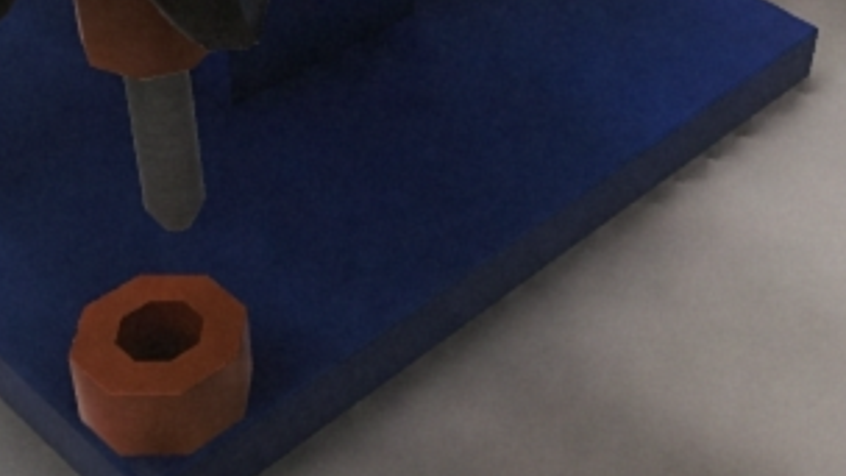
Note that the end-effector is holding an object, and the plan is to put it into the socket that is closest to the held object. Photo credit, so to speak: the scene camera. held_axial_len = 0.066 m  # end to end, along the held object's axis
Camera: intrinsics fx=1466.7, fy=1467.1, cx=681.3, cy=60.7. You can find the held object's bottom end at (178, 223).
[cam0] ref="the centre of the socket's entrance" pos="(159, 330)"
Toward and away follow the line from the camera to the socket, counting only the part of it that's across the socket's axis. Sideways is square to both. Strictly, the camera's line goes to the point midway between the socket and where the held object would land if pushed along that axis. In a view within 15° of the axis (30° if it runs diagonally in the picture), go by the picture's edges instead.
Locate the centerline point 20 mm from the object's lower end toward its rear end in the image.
(160, 96)
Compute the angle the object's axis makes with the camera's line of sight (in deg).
47
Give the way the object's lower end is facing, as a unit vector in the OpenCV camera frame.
[-0.10, 0.79, 0.60]
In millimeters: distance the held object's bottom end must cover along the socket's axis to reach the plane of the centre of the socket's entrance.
13.1 mm
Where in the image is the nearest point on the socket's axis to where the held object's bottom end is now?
(149, 255)
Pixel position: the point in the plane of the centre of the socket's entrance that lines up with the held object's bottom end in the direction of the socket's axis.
(187, 298)
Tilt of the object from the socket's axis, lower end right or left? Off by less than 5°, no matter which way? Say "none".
none
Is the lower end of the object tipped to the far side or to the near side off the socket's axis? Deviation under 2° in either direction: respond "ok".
ok
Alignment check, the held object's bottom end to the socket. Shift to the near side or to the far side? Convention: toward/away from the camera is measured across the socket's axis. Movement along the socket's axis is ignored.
Near side
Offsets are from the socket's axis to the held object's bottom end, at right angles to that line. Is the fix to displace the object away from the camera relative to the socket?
No
